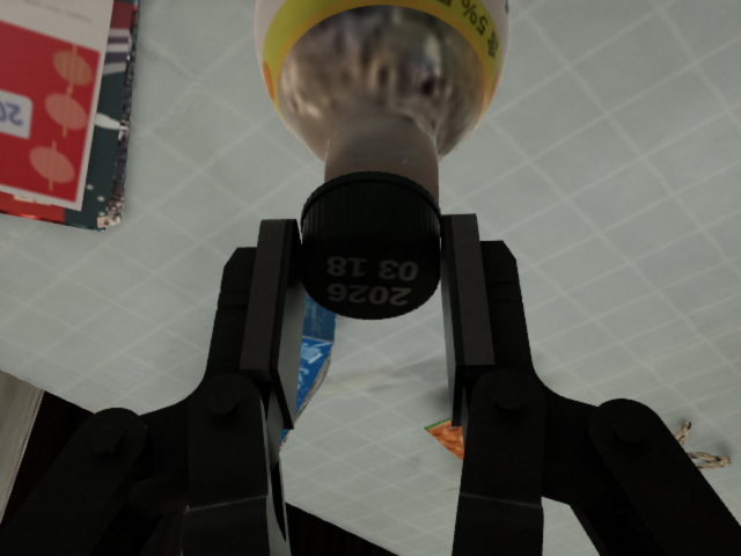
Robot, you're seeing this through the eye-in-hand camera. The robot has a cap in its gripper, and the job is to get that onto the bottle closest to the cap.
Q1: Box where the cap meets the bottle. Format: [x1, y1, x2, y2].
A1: [230, 110, 460, 340]
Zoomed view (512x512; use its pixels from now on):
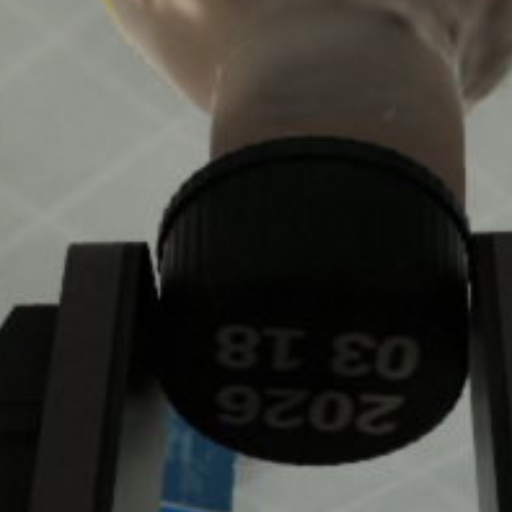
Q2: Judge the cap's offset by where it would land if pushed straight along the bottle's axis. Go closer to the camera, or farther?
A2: Closer.
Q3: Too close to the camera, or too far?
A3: Too far.
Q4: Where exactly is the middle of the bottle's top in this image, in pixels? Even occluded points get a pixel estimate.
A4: (337, 210)
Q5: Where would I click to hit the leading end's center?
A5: (315, 247)
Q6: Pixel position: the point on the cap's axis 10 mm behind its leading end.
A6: (313, 325)
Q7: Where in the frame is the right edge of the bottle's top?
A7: (467, 210)
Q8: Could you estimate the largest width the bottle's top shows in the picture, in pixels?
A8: 258
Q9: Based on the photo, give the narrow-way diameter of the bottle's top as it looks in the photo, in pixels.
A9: 180
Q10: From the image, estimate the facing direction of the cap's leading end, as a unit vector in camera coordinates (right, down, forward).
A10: [0.01, -0.78, 0.63]
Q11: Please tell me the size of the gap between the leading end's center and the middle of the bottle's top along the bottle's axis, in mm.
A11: 2.4
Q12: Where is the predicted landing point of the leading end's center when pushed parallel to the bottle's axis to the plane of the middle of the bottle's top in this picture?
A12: (315, 229)
